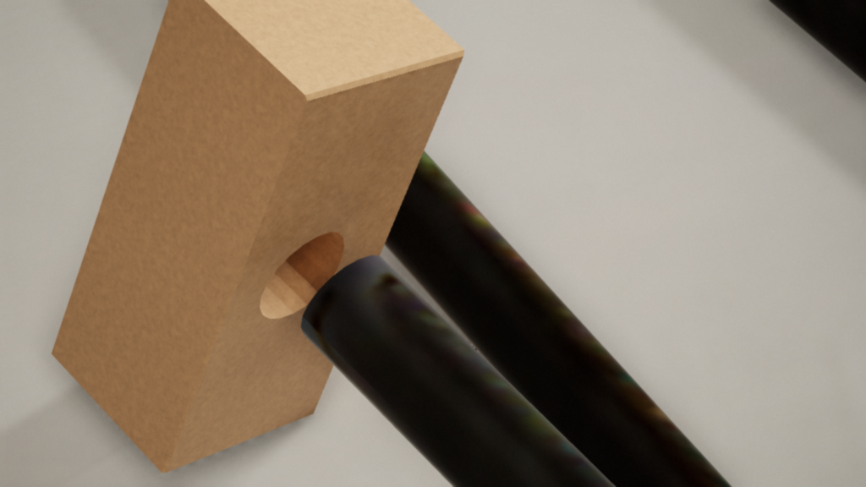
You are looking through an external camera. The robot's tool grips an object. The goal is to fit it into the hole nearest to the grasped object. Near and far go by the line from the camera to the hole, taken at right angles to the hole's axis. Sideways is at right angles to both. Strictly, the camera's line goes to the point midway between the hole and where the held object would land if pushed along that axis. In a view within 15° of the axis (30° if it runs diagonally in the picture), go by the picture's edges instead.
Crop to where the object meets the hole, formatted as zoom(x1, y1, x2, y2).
zoom(190, 57, 620, 487)
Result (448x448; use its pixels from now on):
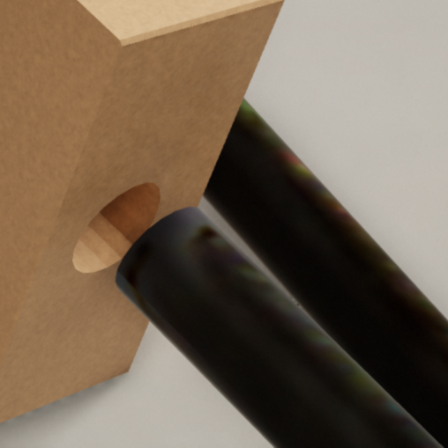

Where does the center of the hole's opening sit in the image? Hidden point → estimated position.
(117, 227)

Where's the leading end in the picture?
(159, 249)

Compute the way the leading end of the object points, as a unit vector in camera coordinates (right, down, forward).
[-0.64, -0.62, 0.45]

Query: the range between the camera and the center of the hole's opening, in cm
46.4 cm

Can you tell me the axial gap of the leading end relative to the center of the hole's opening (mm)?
9.2

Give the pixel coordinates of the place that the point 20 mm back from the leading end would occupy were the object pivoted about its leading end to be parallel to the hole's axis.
(238, 327)

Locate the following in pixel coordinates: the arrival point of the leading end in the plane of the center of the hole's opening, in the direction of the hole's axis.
(124, 214)

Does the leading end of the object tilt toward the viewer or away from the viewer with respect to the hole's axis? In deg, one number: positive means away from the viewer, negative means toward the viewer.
1

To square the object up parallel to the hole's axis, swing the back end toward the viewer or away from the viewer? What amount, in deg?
1 degree away

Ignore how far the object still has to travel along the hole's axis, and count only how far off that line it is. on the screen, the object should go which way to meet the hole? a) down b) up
a

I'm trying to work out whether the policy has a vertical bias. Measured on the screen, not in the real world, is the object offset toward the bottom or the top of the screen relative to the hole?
Top

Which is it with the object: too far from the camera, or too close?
Too close to the camera, 1.7 mm.

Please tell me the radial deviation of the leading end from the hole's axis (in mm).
2.9
